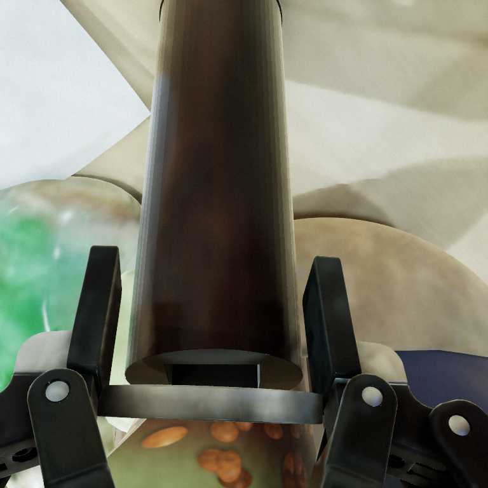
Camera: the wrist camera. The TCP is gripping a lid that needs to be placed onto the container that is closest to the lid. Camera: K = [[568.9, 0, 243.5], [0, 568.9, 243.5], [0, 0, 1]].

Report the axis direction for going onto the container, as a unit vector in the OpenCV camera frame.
[-0.01, -0.86, 0.51]
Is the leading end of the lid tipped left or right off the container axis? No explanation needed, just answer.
right
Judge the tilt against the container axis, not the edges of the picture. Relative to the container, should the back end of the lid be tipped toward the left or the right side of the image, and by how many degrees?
Toward the right side, 1.7 degrees
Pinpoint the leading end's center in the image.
(211, 391)
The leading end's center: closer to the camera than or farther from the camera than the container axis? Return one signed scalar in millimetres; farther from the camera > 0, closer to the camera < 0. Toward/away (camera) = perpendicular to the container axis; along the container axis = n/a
-26
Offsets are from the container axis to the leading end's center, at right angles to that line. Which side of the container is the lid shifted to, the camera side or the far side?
The camera side, 26 mm.
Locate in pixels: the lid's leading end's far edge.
(212, 395)
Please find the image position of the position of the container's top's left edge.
(124, 378)
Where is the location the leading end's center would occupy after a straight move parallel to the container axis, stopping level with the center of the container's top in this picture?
(212, 349)
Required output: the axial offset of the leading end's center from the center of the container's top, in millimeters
11
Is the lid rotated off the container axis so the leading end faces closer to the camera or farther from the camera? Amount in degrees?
13.7 degrees closer
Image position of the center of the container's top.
(214, 379)
